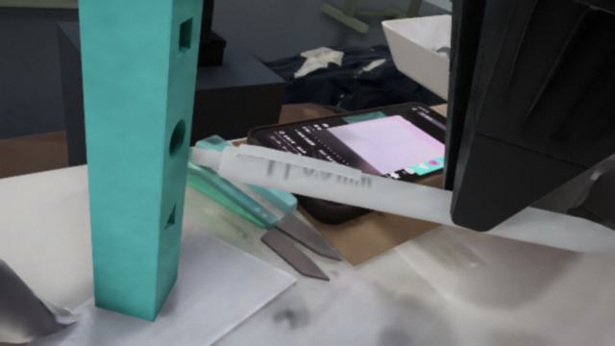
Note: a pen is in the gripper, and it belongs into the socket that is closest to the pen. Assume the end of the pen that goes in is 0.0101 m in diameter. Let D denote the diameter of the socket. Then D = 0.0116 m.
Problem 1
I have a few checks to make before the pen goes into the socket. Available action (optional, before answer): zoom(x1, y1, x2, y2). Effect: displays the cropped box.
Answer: zoom(120, 80, 330, 290)
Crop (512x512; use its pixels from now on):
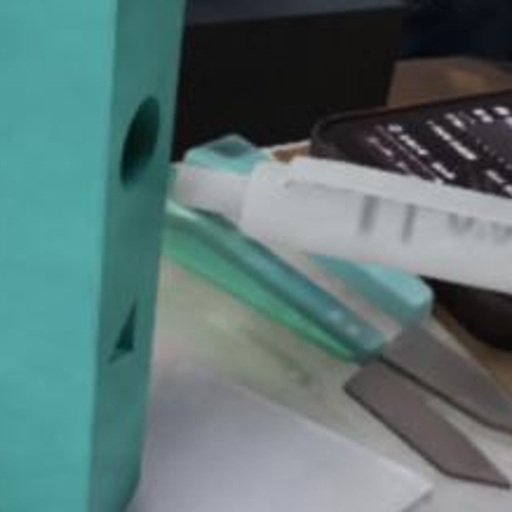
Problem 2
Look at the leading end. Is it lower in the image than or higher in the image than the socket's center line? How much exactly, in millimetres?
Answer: lower, 3.4 mm
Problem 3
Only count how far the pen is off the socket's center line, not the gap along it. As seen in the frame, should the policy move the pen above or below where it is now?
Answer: Above
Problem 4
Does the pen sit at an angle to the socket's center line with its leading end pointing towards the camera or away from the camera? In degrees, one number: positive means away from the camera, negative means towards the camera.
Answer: -1
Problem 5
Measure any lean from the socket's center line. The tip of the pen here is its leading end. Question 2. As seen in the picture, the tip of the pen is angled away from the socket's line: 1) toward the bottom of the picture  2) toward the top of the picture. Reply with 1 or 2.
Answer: 1
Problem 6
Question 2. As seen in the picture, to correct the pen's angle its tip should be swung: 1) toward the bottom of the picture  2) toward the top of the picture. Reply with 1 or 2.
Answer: 2
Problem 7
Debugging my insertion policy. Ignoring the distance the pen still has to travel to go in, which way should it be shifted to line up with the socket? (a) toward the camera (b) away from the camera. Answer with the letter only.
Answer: a
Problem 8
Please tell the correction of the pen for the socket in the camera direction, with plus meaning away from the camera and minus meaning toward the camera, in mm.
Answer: -7.4 mm
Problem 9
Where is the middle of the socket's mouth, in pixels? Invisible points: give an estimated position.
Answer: (140, 144)
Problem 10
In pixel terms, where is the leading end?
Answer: (178, 183)
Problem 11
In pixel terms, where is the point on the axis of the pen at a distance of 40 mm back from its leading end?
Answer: (497, 250)
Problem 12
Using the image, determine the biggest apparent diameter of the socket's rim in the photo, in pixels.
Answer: 100 px
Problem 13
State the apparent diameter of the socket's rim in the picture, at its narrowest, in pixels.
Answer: 31 px
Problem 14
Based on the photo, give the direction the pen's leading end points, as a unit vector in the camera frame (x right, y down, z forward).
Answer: [-0.98, -0.21, -0.02]
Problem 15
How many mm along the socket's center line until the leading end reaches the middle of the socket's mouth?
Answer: 3.4 mm
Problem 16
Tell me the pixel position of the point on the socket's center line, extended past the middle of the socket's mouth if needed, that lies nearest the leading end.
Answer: (169, 151)
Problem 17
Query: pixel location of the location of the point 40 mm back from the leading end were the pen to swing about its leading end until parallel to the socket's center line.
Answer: (493, 268)
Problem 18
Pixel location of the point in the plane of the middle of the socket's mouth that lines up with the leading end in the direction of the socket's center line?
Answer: (151, 176)
